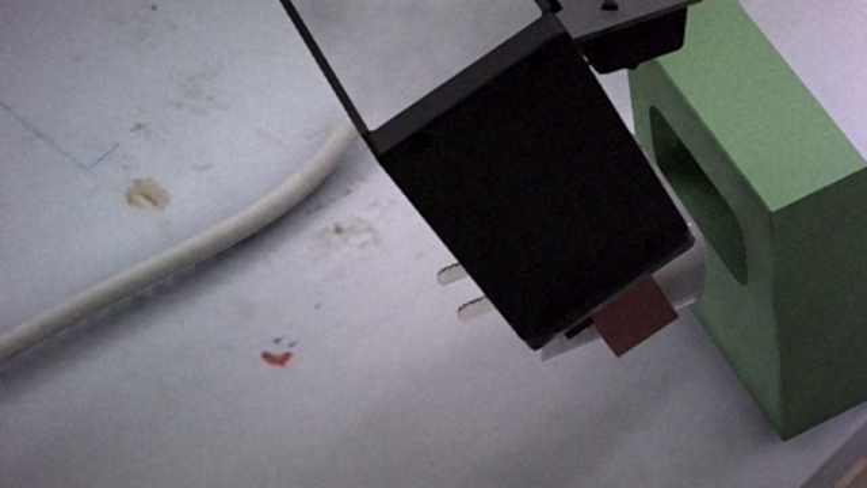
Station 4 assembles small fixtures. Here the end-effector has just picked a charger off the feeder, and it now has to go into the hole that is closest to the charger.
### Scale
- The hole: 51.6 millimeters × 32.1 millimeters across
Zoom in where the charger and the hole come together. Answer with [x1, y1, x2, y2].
[390, 0, 810, 420]
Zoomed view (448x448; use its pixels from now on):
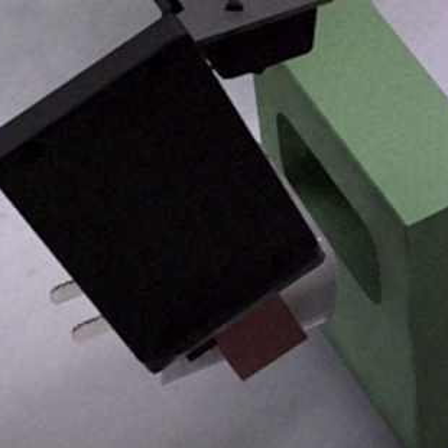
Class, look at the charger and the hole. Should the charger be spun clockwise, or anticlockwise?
anticlockwise
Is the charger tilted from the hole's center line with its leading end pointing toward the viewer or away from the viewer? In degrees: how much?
away, 4°
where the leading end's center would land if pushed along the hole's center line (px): (328, 209)
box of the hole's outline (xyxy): [276, 112, 381, 305]
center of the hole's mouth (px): (328, 208)
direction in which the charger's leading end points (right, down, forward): [0.91, -0.36, 0.22]
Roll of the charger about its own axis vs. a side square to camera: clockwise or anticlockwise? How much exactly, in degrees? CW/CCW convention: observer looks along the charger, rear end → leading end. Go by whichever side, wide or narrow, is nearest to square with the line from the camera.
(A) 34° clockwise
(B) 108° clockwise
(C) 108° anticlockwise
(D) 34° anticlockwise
D
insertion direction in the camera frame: [0.89, -0.42, 0.15]
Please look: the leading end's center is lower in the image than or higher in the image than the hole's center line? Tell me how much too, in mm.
lower, 0.4 mm
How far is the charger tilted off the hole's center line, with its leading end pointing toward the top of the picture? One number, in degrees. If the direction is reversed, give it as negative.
-4
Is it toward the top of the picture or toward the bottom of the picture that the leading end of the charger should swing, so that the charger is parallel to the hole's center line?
up
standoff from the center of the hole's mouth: 9.1 mm
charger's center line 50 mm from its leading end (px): (114, 297)
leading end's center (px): (295, 225)
